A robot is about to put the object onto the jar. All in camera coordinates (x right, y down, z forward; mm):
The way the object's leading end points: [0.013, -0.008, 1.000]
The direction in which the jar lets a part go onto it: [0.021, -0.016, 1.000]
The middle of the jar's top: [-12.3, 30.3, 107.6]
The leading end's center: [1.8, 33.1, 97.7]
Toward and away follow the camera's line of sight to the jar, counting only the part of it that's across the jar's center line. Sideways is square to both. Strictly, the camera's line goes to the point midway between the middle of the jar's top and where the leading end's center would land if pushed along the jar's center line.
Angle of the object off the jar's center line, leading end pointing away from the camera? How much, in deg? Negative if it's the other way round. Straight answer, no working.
1
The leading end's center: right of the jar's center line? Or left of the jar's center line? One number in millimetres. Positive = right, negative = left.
14.6
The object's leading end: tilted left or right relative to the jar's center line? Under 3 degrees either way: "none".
none
